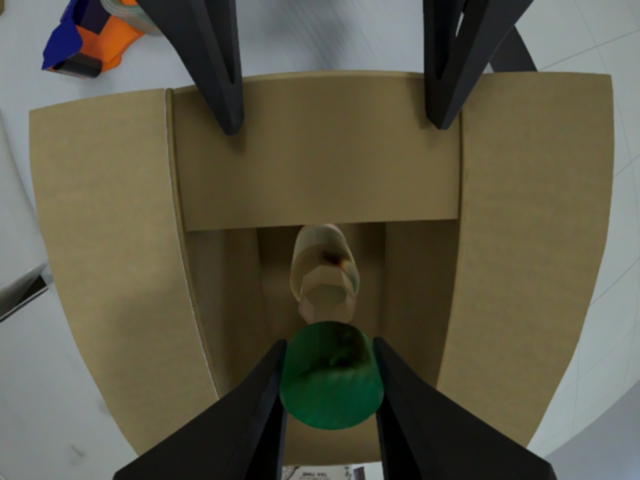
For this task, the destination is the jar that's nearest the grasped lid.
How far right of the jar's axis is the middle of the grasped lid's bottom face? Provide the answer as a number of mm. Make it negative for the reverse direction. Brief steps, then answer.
Leading end at [329, 358], jar at [327, 306]
Gap along the axis ≈ 33.0 mm
Pushed straight on, it lands at [327, 313]
Its miss has a component of 0.7 px left
Scale that way ≈ 2.21 px/mm
Offset = 0.7 / 2.21 = 0.3 mm
Answer: -0.3
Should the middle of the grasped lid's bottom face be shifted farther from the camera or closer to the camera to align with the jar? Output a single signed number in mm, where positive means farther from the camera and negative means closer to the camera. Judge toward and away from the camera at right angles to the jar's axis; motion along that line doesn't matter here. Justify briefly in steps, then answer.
Leading end at [329, 358], jar at [327, 306]
Gap along the axis ≈ 33.0 mm
Pushed straight on, it lands at [327, 313]
Its miss has a component of 6.2 px farther from the camera
Scale that way ≈ 1.9 px/mm
Offset = 6.2 / 1.9 = 3.3 mm
Answer: -3.3
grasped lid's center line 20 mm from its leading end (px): [330, 394]
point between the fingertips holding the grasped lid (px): [330, 350]
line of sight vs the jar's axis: 29 degrees
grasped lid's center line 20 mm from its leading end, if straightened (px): [332, 396]
